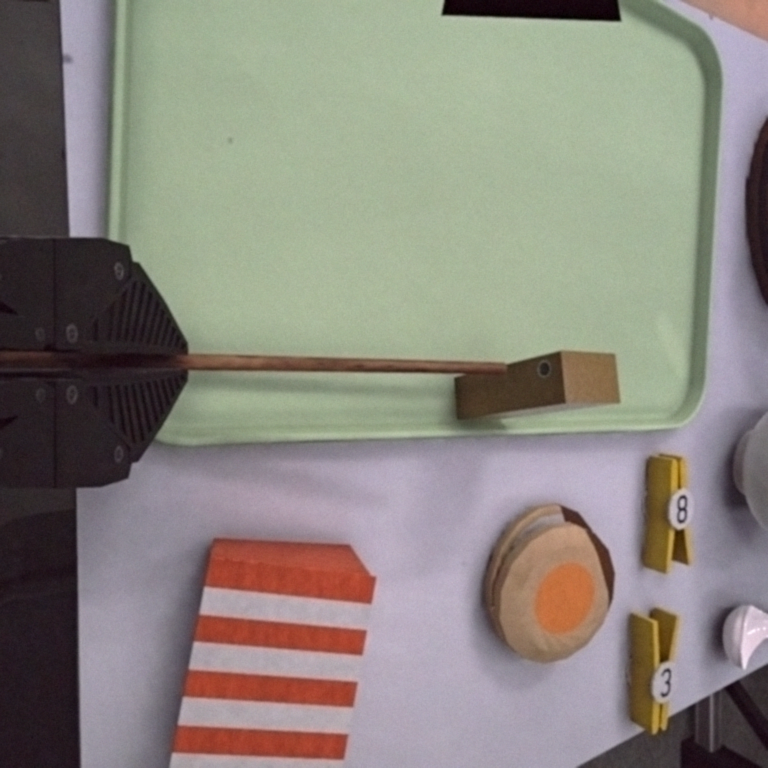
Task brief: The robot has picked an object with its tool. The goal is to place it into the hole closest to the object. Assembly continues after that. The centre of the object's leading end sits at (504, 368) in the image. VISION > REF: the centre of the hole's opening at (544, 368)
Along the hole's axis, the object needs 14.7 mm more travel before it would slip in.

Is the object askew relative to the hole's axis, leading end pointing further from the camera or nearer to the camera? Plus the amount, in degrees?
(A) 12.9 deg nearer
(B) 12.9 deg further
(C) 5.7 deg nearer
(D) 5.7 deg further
A
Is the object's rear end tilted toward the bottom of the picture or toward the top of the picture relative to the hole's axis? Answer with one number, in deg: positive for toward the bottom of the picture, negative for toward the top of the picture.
1.0
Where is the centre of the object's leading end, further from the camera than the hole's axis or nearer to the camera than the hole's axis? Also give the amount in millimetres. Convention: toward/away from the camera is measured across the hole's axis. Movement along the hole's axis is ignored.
8.2 mm further
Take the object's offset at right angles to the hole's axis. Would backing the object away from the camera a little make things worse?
Yes
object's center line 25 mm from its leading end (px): (450, 367)
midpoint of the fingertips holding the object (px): (148, 361)
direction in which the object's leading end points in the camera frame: [0.95, 0.01, 0.30]
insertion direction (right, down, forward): [0.86, 0.02, 0.51]
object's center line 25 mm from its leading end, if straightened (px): (457, 366)
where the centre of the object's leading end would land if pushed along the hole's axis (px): (530, 369)
